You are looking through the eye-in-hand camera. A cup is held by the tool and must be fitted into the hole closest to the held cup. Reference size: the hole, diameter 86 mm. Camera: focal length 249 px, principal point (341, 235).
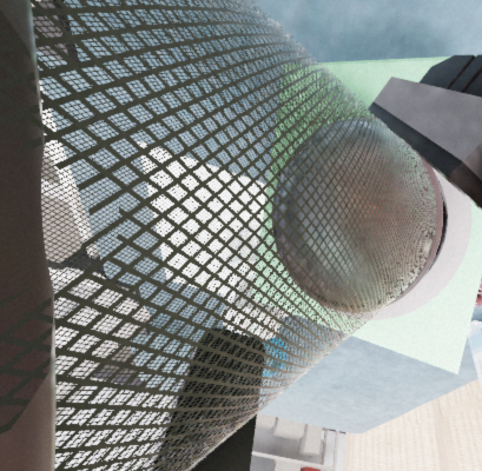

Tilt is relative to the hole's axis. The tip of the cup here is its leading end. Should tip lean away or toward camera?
away
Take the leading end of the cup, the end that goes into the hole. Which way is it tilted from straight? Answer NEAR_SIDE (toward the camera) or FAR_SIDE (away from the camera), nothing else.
NEAR_SIDE
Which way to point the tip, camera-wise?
Away from the camera.
